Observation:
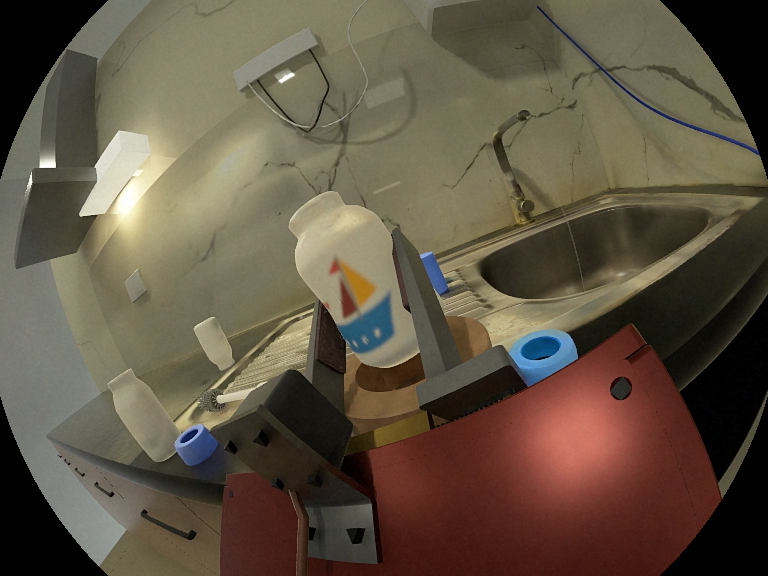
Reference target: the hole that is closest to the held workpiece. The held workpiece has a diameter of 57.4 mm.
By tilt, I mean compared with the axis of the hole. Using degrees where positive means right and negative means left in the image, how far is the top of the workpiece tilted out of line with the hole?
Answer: -13°
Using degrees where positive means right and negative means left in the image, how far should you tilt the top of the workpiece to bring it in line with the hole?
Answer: 13°
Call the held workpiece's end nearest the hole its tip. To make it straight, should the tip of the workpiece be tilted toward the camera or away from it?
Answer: The tip should be tilted 5° away from the camera.
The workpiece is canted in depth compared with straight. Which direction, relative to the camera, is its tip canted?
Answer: Toward the camera
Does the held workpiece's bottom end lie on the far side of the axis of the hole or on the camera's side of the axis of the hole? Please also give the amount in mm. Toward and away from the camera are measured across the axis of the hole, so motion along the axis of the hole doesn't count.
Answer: far side, 3.6 mm
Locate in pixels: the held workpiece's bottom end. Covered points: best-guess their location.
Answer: (411, 343)
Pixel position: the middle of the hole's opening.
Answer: (404, 357)
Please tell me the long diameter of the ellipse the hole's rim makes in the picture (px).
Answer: 108 px
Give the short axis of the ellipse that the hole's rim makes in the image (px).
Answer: 48 px
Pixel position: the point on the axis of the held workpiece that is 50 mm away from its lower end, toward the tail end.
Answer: (358, 273)
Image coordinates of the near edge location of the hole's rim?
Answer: (414, 384)
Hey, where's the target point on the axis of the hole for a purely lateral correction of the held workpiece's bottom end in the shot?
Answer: (401, 350)
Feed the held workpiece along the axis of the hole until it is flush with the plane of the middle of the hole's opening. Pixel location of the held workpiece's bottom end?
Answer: (414, 349)
